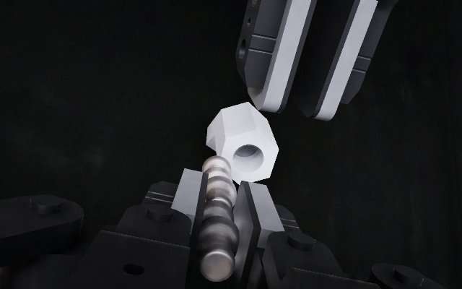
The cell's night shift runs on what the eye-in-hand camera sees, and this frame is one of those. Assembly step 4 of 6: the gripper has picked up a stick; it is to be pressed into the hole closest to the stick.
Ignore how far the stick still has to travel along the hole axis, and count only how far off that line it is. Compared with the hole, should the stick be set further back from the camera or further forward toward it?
Further forward
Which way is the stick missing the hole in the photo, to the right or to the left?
It's missing it to the left.
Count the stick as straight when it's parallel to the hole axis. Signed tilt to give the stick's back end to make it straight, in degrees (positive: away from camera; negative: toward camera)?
+12.2°
